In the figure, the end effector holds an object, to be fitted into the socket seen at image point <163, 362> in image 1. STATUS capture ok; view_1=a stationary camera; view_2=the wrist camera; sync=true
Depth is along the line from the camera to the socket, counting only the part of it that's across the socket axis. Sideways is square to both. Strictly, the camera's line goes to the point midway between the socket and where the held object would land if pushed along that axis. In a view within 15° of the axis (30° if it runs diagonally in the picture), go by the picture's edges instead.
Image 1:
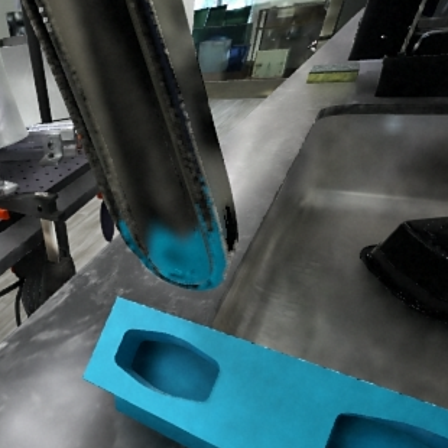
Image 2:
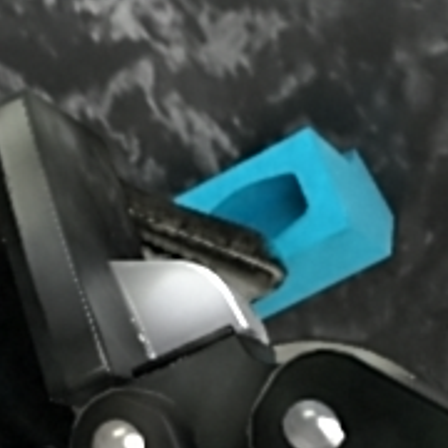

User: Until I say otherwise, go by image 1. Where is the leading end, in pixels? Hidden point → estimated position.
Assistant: (189, 276)
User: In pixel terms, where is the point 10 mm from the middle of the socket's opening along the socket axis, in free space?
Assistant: (155, 357)
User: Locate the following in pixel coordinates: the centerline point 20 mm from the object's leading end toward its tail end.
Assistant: (173, 229)
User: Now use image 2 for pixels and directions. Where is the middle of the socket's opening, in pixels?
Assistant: (252, 216)
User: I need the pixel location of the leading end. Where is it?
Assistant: (258, 285)
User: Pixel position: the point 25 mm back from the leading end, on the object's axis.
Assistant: (211, 262)
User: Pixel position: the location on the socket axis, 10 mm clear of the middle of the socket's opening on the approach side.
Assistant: (233, 204)
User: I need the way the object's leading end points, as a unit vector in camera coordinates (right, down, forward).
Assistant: [0.33, 0.40, 0.86]
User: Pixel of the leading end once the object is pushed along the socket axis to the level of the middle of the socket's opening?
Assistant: (281, 296)
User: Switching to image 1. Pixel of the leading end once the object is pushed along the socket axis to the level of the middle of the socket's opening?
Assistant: (194, 293)
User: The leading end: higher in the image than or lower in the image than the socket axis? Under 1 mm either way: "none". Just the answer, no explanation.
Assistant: Higher
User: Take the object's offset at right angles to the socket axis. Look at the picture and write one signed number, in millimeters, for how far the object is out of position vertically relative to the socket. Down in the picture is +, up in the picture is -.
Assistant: -18.0 mm
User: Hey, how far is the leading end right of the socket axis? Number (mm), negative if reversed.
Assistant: 9.2
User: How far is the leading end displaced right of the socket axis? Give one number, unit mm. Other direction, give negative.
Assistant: 9.2
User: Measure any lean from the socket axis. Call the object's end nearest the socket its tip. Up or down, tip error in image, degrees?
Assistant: Down 4°
